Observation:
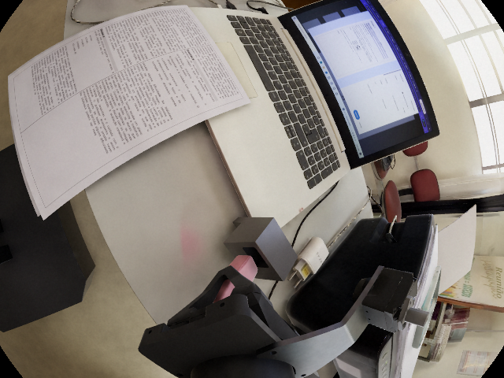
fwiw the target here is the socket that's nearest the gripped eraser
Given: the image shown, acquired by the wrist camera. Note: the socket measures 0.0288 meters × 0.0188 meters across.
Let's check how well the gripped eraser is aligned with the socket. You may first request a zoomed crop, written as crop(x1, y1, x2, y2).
crop(180, 220, 280, 320)
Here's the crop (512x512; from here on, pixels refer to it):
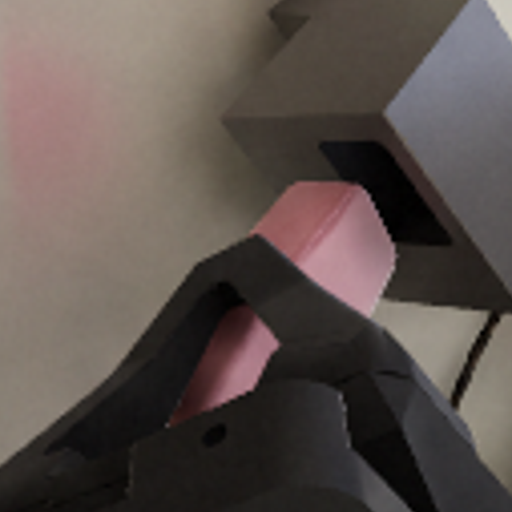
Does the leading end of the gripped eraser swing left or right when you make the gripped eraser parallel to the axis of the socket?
right
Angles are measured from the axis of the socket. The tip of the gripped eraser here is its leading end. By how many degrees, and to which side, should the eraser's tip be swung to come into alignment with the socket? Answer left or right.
4 degrees, right
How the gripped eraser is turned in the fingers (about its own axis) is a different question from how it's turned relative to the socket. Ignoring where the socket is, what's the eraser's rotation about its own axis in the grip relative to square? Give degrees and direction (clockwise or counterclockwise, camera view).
10° clockwise
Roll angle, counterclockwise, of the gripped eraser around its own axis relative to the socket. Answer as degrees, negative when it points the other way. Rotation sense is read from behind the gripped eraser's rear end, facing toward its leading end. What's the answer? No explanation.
-10
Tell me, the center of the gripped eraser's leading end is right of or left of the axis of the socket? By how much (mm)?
left, 3 mm
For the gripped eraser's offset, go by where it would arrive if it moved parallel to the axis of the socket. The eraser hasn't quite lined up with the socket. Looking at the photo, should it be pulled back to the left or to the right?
It should be pulled back to the right.
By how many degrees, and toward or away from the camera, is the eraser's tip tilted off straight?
7 degrees, away from the camera.
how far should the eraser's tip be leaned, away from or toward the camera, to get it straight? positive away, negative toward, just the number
-7°
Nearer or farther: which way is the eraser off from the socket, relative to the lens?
Farther
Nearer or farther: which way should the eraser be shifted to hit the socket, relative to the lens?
Nearer
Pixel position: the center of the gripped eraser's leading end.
(350, 213)
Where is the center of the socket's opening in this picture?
(385, 195)
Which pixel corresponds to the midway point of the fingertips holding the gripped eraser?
(274, 306)
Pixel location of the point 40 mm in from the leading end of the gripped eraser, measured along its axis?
(249, 370)
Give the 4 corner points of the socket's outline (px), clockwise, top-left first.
(313, 141), (381, 139), (458, 247), (390, 243)
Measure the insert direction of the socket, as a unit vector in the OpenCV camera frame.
[0.53, -0.52, 0.67]
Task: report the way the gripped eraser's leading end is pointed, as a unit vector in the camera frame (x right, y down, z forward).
[0.43, -0.47, 0.77]
